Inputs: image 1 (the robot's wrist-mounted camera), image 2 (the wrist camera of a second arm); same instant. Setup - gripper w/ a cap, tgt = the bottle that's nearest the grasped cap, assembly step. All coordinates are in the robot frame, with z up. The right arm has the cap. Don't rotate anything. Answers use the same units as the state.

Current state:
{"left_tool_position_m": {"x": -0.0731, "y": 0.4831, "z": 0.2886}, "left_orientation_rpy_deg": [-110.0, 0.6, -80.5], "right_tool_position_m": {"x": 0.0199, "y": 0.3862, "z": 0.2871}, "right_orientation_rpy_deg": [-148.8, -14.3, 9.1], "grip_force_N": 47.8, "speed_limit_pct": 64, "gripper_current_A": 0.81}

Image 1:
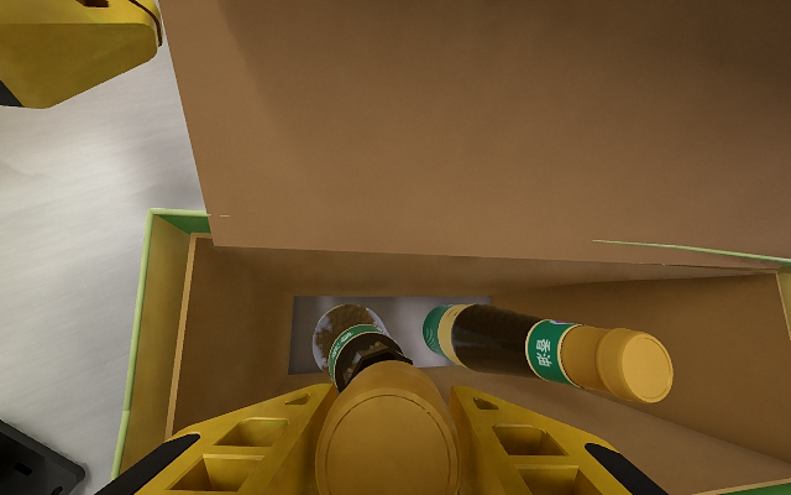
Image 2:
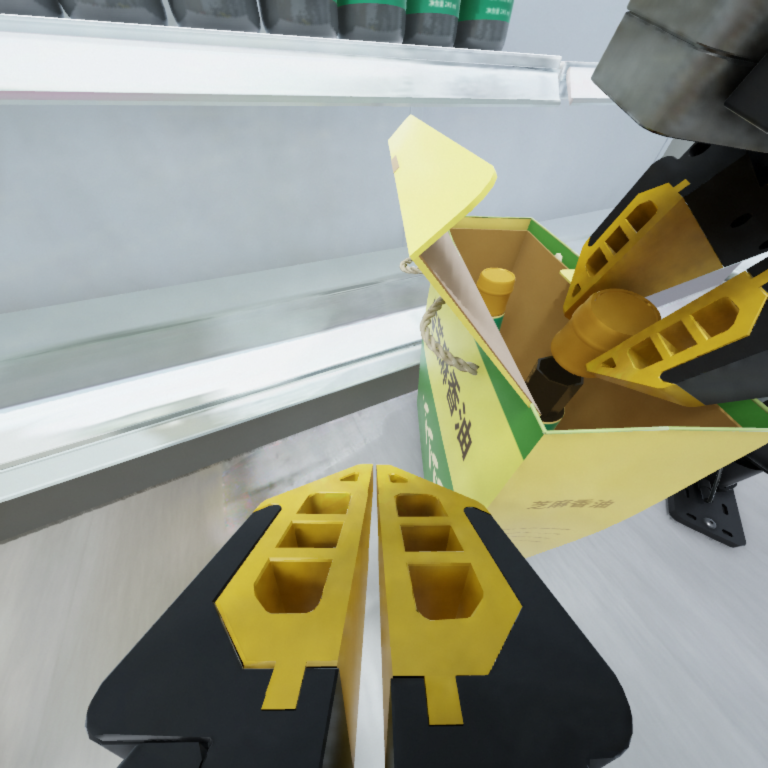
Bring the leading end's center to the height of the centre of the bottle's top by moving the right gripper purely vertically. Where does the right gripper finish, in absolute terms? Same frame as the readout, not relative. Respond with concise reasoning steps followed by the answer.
Now at {"x": 0.0199, "y": 0.3862, "z": 0.2871}
Move by {"x": 0.0000, "y": 0.0000, "z": -0.0147}
x: 0.0199 + 0.0000 = 0.0199
y: 0.3862 + 0.0000 = 0.3862
z: 0.2871 - 0.0147 = 0.2724
So: {"x": 0.0199, "y": 0.3862, "z": 0.2724}
